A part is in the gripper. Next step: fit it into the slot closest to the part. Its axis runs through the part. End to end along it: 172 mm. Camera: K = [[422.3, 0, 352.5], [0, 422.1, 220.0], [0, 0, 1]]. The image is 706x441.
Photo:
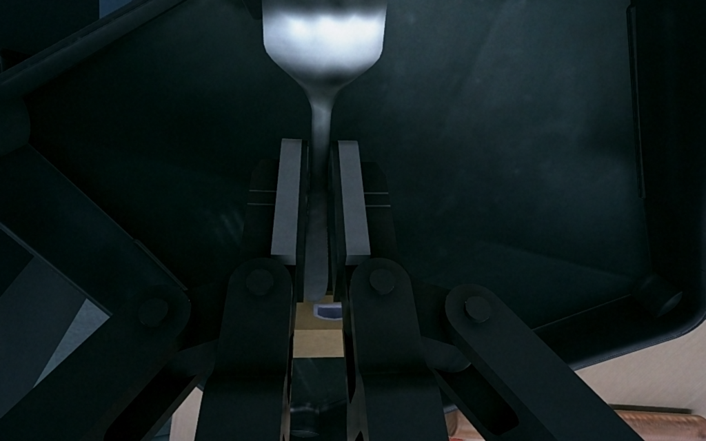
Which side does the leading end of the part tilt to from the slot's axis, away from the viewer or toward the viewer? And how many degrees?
toward, 0.4 deg
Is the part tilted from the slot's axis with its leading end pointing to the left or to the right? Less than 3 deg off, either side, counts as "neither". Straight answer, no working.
neither
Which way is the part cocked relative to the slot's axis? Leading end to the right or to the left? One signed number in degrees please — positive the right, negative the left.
+1.0
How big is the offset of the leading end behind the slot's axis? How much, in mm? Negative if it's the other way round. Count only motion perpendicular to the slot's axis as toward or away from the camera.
+2.8
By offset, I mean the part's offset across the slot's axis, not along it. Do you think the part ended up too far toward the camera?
No
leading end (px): [313, 300]
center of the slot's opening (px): [334, 312]
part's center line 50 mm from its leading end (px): [316, 241]
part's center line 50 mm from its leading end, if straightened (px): [319, 242]
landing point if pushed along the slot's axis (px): [313, 303]
